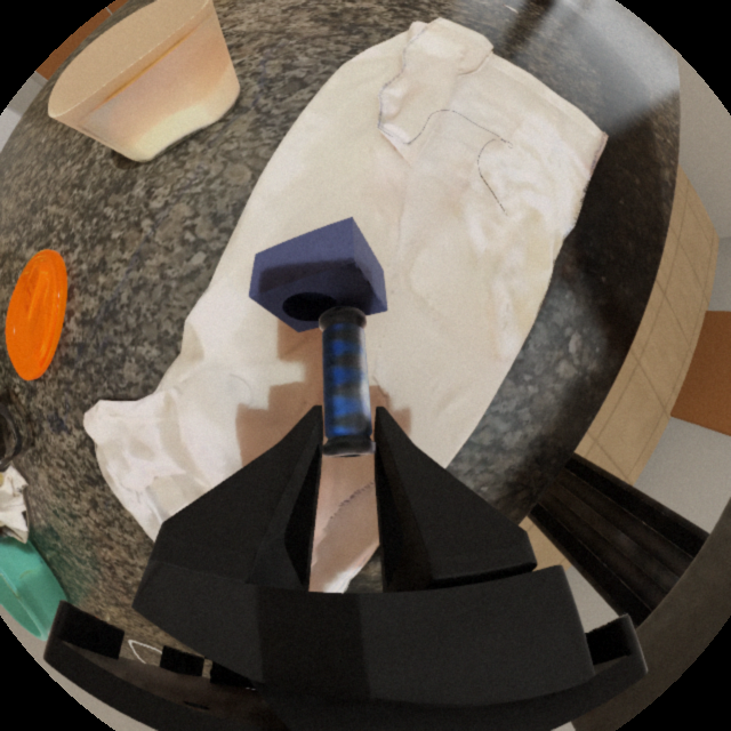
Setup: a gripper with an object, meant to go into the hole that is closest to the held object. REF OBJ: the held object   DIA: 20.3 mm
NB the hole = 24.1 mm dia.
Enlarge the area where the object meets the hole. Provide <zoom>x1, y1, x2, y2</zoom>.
<zoom>230, 280, 500, 550</zoom>
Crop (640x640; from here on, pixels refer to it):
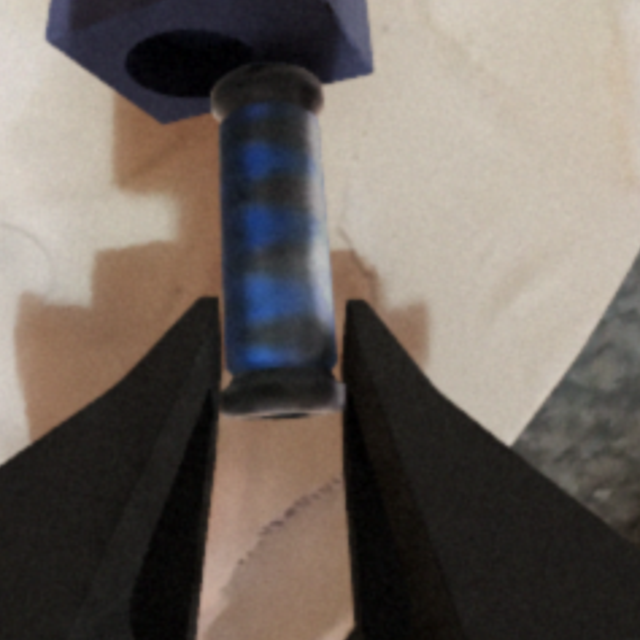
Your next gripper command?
Shift the object 13.7 mm left and 3.6 mm towards the camera. Then push it straight in.
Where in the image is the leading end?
[267, 89]
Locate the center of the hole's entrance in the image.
[191, 66]
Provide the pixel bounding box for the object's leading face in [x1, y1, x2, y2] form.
[211, 59, 322, 114]
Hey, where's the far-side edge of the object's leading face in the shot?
[264, 115]
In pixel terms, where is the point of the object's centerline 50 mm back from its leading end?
[281, 364]
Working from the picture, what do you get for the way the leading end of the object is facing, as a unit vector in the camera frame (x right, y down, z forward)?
[-0.07, -0.93, 0.35]
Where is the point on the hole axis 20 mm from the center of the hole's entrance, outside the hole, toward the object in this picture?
[189, 169]
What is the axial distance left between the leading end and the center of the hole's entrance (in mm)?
2.8 mm
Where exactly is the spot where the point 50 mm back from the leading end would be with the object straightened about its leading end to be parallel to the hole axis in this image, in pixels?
[277, 365]
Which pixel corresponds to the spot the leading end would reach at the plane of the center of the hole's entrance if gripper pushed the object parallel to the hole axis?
[266, 76]
